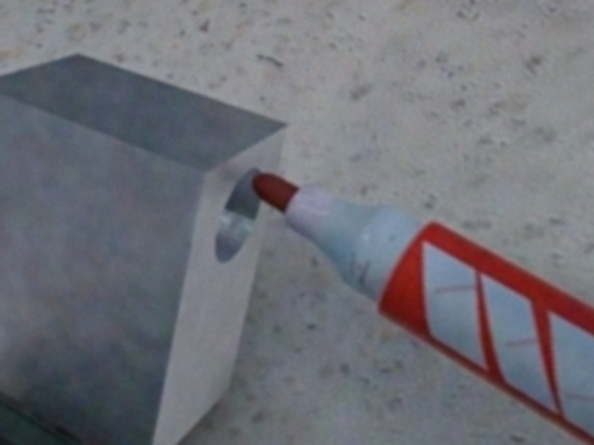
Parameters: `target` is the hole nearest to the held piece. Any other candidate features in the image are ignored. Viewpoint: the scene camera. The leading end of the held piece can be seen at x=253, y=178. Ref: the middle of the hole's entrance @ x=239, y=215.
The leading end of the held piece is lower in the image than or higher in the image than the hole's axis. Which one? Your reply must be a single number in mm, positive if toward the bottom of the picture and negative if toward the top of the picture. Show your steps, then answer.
Leading end at x=253, y=178, hole at x=239, y=215
Gap along the axis ≈ 1.4 mm
Pushed straight in, it lands at x=244, y=175
Its miss has a component of 39.4 px toward the top of the picture
Scale that way ≈ 6.39 px/mm
Offset = 39.4 / 6.39 = 6.2 mm
Answer: -6.2

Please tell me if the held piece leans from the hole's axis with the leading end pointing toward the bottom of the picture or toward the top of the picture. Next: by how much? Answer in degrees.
9° up

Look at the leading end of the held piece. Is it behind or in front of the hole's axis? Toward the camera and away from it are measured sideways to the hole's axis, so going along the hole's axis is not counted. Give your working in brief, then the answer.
Leading end at x=253, y=178, hole at x=239, y=215
Gap along the axis ≈ 1.4 mm
Pushed straight in, it lands at x=244, y=175
Its miss has a component of 9.8 px toward the viewer
Scale that way ≈ 2.13 px/mm
Offset = 9.8 / 2.13 = 4.6 mm
Answer: In front

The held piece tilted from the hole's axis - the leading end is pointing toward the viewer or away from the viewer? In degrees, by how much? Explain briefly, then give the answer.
If it were straight, the held piece would be seen about 71° from end-on
It's seen about 67° from end-on
Its rear end leans 71 - 67 = 4° toward the viewer, so its leading end points away from the viewer
Answer: 4° away

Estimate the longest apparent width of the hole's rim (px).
102

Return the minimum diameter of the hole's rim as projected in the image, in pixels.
33

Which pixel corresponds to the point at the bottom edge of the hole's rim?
x=221, y=263

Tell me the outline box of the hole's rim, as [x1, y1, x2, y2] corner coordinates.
[214, 167, 263, 263]
